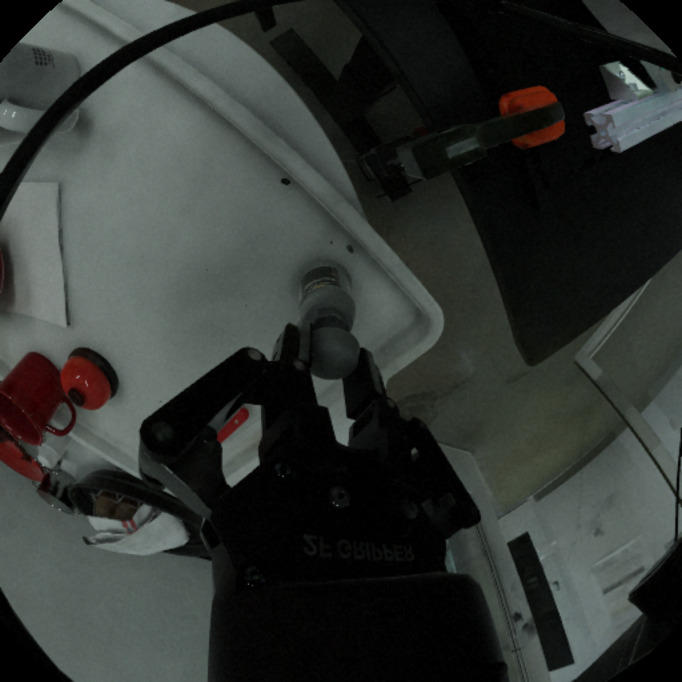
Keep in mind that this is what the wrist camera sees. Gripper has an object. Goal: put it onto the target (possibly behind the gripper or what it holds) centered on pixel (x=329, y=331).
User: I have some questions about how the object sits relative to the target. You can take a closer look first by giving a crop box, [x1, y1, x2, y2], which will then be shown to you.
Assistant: [230, 270, 370, 410]
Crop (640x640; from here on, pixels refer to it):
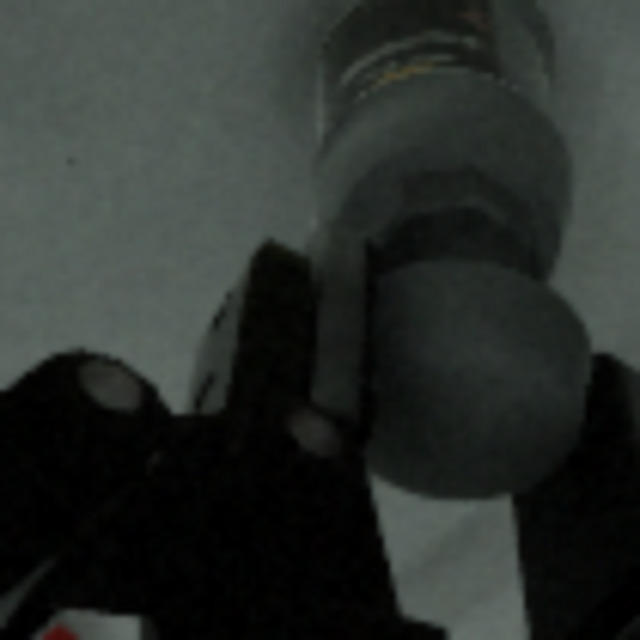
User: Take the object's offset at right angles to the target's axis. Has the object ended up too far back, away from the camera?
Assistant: No
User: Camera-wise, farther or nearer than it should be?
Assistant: Nearer
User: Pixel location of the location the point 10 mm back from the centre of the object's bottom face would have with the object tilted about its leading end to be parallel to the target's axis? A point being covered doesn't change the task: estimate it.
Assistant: [466, 409]
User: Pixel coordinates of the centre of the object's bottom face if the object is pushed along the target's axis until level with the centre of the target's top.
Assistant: [450, 266]
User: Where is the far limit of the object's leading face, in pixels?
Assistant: [473, 443]
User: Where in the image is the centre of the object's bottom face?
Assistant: [460, 357]
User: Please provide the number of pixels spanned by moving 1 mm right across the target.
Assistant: 7.7
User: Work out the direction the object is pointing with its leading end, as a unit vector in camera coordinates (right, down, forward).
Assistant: [0.04, -0.70, 0.71]
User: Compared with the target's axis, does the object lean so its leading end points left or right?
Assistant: right
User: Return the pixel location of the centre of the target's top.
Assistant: [451, 277]
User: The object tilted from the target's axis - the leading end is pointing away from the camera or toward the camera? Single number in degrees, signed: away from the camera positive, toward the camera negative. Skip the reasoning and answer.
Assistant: -9.7
